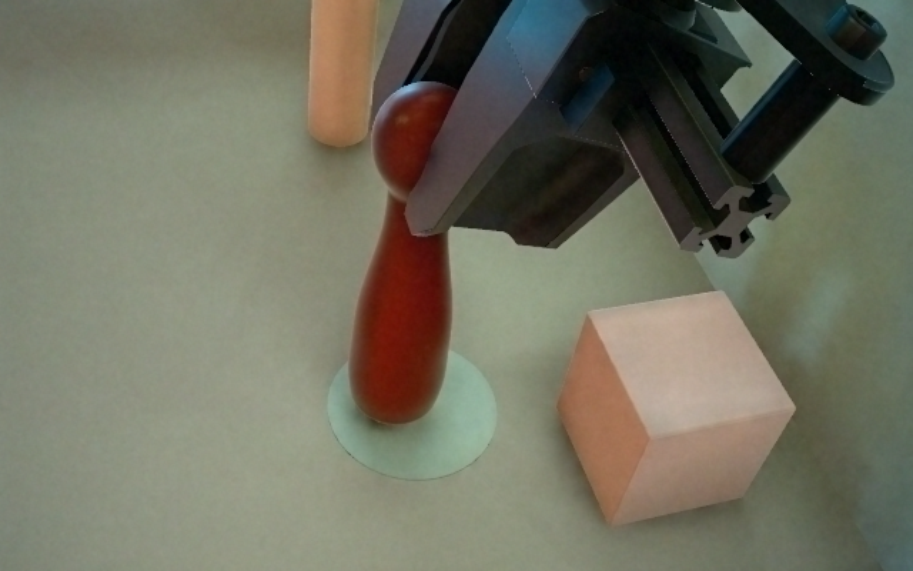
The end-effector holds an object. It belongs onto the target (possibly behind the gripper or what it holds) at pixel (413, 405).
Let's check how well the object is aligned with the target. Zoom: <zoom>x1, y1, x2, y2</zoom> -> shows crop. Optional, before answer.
<zoom>160, 120, 610, 570</zoom>
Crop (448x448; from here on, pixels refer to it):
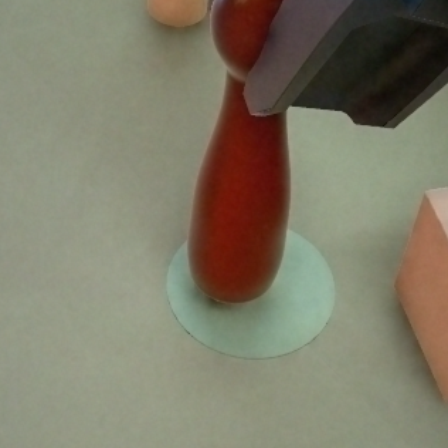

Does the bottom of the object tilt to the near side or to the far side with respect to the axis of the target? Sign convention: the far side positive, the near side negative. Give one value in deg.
-1.8

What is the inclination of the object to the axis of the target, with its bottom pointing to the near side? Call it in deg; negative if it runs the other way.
1.8
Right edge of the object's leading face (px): [275, 277]
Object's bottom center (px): [232, 271]
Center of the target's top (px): [251, 284]
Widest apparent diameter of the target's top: 169 px
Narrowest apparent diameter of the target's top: 137 px
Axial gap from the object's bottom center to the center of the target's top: 3.1 mm
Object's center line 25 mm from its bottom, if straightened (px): [244, 188]
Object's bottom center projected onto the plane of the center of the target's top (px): [231, 280]

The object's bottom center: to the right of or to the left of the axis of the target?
Left

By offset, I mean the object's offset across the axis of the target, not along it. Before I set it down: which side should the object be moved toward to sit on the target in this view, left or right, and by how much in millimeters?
Right, 4.2 millimeters
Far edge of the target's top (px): [261, 219]
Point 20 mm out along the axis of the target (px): [262, 221]
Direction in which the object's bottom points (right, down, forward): [-0.13, 0.70, 0.71]
